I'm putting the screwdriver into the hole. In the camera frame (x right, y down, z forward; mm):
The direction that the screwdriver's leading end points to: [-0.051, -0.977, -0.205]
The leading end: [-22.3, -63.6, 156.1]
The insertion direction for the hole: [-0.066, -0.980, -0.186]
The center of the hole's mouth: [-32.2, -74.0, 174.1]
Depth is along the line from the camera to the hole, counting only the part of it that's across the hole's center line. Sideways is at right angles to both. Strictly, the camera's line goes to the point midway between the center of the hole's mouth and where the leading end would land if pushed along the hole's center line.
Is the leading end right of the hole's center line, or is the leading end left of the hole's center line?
right

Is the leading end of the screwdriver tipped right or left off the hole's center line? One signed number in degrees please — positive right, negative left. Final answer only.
0.7

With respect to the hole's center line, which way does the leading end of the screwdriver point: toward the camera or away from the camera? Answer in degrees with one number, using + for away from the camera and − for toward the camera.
-1.2

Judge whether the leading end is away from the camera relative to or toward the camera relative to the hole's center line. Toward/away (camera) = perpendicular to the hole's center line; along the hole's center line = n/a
toward
